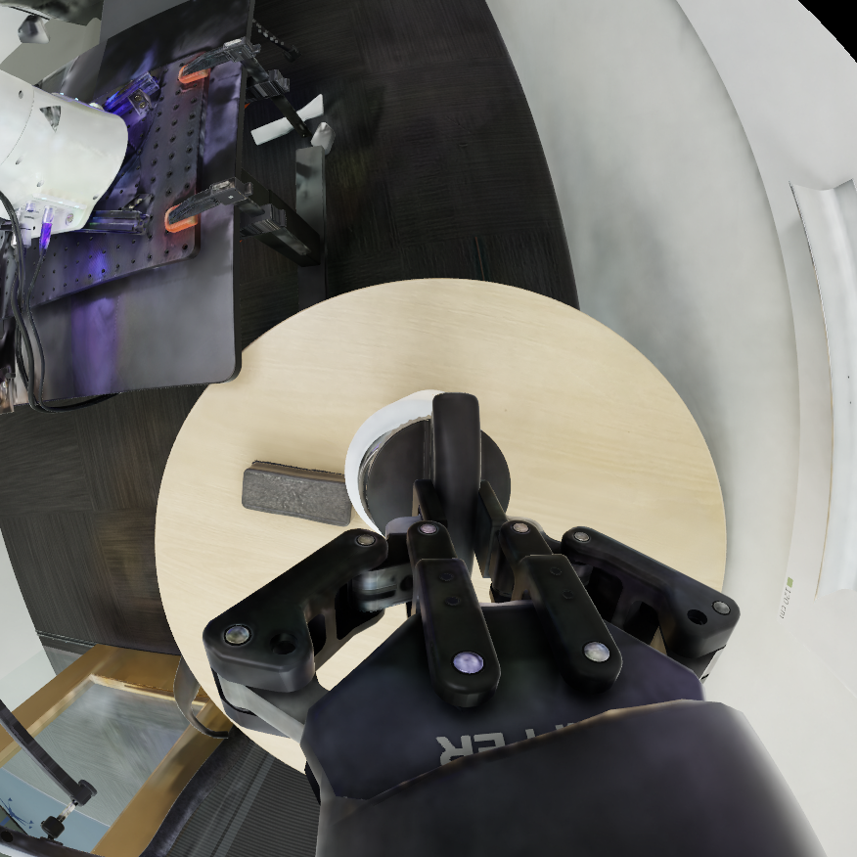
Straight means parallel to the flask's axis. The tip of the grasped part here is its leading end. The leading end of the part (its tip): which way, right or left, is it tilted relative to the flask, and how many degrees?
Left, 9°

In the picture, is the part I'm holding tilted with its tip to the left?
Yes

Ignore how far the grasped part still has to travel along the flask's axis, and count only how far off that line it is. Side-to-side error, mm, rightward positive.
11.7 mm

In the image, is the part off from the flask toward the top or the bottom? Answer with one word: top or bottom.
top
